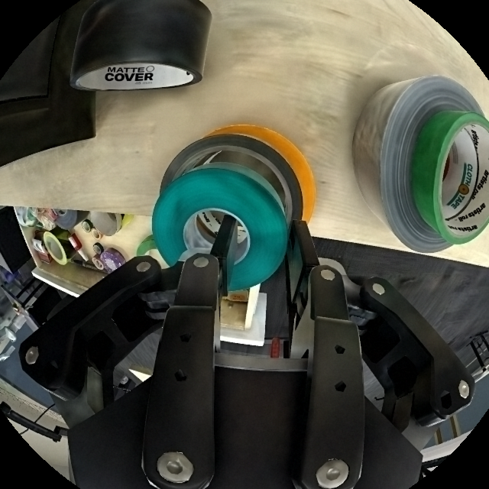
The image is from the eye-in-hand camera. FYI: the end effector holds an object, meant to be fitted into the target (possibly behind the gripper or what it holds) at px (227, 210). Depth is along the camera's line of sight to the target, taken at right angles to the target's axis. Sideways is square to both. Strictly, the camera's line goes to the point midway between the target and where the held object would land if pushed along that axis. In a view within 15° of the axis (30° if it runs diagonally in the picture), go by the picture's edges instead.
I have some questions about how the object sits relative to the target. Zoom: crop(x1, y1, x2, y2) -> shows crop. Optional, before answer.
crop(140, 120, 340, 320)
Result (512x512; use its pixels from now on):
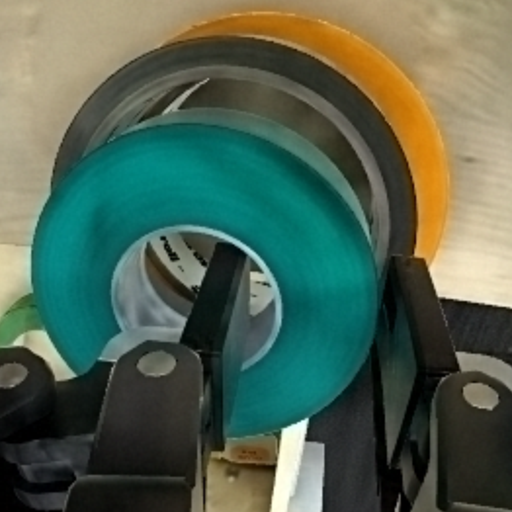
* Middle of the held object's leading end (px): [212, 264]
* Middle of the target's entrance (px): [224, 232]
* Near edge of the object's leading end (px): [284, 124]
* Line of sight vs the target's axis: 25 deg
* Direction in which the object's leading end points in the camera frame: [0.09, -0.52, 0.85]
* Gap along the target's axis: 10.8 mm
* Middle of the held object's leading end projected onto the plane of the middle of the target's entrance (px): [221, 246]
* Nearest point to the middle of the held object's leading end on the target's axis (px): [215, 250]
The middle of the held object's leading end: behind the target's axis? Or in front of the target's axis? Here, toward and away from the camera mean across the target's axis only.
Behind
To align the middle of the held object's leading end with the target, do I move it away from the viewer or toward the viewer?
Toward
